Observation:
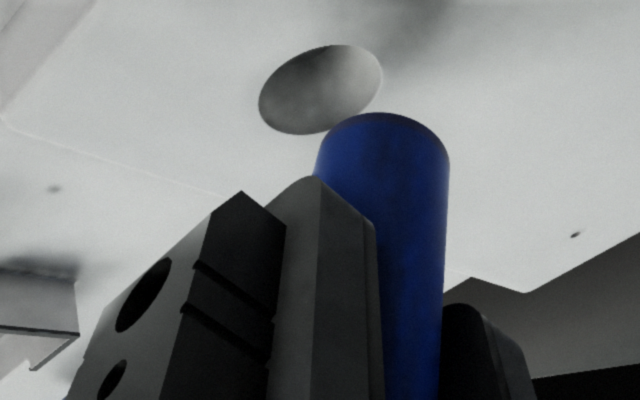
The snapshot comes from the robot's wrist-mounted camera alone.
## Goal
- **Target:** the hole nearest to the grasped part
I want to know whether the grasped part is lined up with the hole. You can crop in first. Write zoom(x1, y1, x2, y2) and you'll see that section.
zoom(200, 0, 530, 330)
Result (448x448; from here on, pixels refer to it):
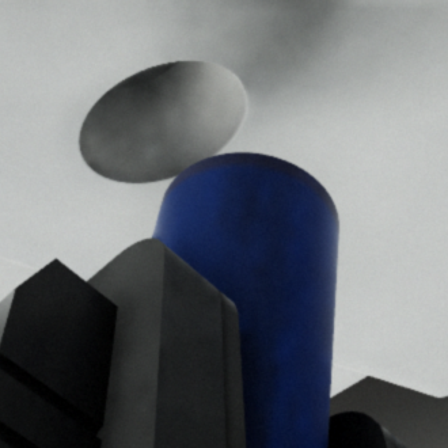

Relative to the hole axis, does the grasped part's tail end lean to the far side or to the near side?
Near side

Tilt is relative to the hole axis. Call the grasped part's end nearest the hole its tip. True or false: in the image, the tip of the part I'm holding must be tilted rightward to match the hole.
False

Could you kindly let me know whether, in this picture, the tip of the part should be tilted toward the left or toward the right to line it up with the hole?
The tip should be tilted toward the left.
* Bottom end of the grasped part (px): (248, 221)
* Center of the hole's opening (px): (164, 127)
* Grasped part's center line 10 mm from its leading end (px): (236, 299)
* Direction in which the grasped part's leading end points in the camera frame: [0.17, -0.69, 0.71]
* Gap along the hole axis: 13 mm
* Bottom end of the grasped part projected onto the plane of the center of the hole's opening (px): (204, 117)
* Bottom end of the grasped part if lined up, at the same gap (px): (206, 233)
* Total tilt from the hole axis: 30 deg
